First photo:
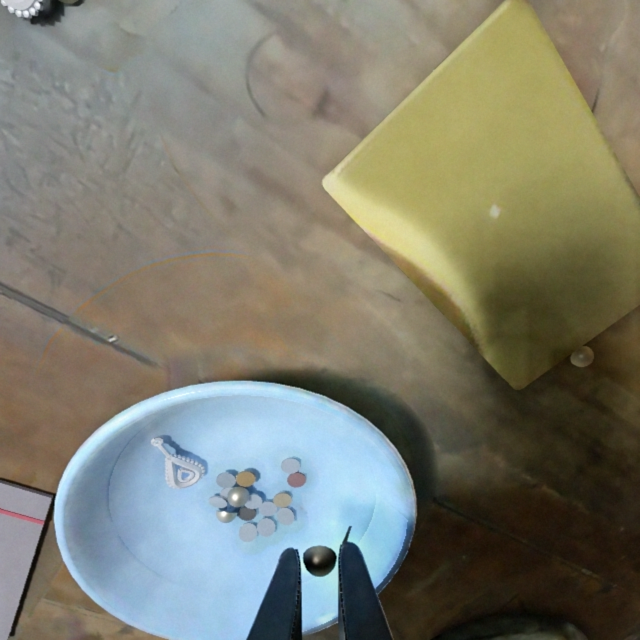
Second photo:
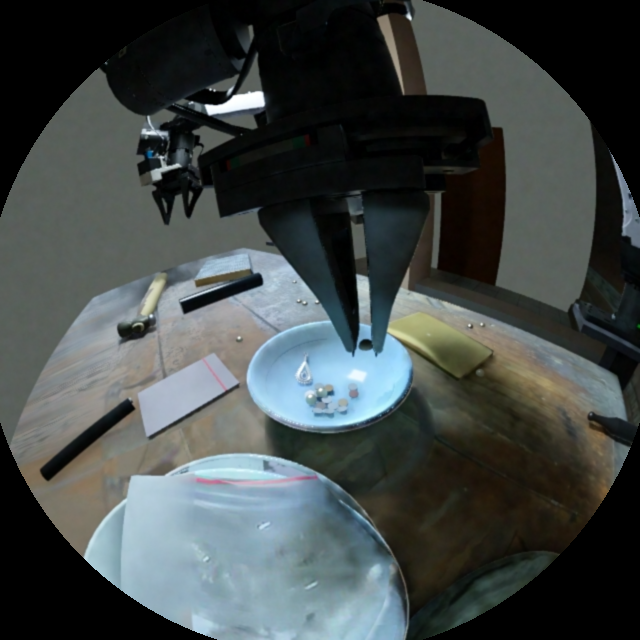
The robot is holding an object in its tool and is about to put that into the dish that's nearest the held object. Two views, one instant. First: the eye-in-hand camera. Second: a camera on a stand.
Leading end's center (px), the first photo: [319, 557]
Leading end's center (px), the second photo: [366, 346]
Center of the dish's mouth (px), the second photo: [329, 360]
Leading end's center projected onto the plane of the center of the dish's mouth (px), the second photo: [365, 360]
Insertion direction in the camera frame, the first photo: [-0.08, -0.37, 0.93]
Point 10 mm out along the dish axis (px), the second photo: [329, 345]
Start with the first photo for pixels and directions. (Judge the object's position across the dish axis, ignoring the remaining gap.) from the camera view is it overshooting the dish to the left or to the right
to the right
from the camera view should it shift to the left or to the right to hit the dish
to the left
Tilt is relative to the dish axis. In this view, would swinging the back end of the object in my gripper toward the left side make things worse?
Yes
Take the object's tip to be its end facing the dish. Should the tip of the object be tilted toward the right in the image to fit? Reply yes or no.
no
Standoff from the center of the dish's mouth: 9.4 mm
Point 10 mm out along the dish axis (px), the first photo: [239, 577]
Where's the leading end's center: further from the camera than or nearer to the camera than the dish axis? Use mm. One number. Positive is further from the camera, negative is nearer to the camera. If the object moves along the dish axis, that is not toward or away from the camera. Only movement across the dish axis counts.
-4.7
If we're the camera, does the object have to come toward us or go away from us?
away from us
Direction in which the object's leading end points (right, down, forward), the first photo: [0.01, -0.40, 0.92]
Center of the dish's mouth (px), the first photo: [243, 538]
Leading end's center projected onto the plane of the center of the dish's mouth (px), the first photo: [316, 522]
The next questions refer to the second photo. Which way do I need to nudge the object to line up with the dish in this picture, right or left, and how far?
Left, 19.2 mm
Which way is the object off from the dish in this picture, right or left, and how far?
Right, 19.2 mm
